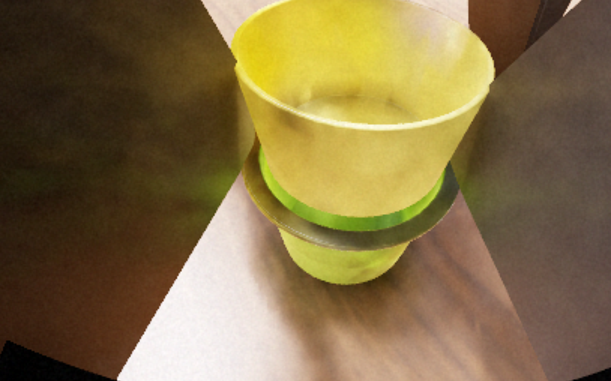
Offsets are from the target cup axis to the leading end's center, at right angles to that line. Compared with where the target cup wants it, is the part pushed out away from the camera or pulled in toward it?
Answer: Pulled in

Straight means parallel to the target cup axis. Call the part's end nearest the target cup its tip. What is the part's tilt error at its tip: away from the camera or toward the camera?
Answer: The tip is off by 4° toward the camera.

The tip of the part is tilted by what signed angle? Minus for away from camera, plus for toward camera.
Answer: +4°
